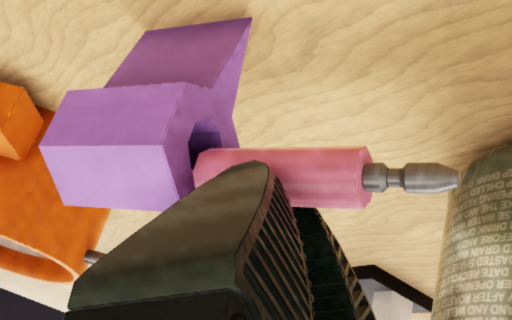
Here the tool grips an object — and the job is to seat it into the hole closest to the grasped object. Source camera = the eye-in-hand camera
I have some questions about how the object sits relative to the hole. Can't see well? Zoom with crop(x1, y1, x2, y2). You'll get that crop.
crop(130, 70, 370, 310)
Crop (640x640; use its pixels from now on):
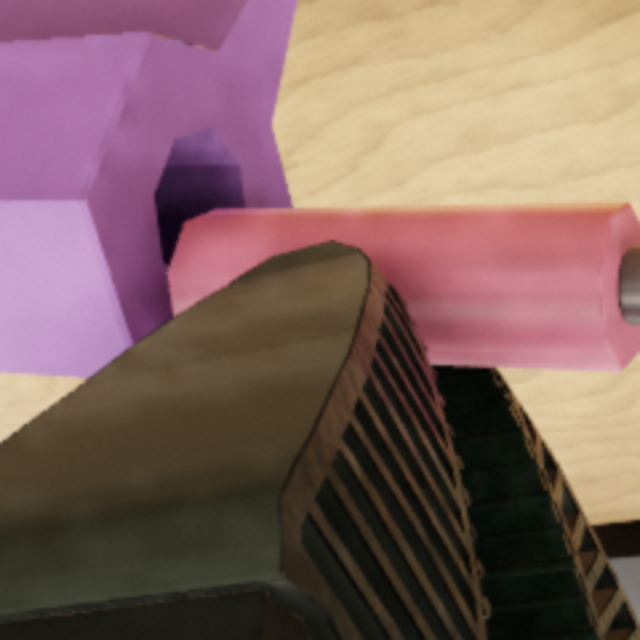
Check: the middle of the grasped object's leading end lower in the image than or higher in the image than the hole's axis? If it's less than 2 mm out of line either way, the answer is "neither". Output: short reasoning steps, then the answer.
Leading end at (207, 281), hole at (203, 210)
Gap along the axis ≈ 1.7 mm
Pushed straight in, it lands at (190, 281)
Its miss has a component of 70.9 px down in the image
Scale that way ≈ 11.23 px/mm
Offset = 70.9 / 11.23 = 6.3 mm
=> Lower
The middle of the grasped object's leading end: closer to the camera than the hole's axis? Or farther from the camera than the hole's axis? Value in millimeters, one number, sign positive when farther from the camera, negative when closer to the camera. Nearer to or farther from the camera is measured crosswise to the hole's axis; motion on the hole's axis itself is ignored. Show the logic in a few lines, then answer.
Leading end at (207, 281), hole at (203, 210)
Gap along the axis ≈ 1.7 mm
Pushed straight in, it lands at (190, 281)
Its miss has a component of 11.3 px closer to the camera
Scale that way ≈ 6.28 px/mm
Offset = 11.3 / 6.28 = 1.8 mm
=> -1.8
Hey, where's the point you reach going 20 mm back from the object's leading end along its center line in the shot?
(413, 284)
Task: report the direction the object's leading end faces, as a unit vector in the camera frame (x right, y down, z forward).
[-0.88, 0.00, 0.48]
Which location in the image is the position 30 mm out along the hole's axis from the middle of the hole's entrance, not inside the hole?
(517, 209)
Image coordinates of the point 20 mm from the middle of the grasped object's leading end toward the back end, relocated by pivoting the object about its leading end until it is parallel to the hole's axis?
(412, 286)
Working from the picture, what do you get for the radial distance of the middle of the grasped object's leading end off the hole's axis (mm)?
6.6
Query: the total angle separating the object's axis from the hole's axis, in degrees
1
